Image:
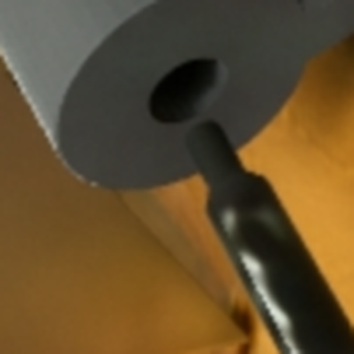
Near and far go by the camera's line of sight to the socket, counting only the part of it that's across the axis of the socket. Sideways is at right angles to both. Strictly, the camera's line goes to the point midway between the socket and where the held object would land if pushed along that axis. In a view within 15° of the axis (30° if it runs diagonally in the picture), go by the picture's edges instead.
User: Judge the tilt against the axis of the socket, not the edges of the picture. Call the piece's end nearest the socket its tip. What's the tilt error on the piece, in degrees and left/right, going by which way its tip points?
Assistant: 3.3° right
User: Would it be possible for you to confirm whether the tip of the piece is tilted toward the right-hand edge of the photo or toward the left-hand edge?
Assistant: It is tilted toward the right-hand edge.
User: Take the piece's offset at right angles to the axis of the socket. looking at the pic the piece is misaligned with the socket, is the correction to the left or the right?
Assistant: to the right
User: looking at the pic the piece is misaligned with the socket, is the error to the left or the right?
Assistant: to the left
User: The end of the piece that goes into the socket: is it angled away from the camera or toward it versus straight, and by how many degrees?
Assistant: Away from the camera, 5.1°
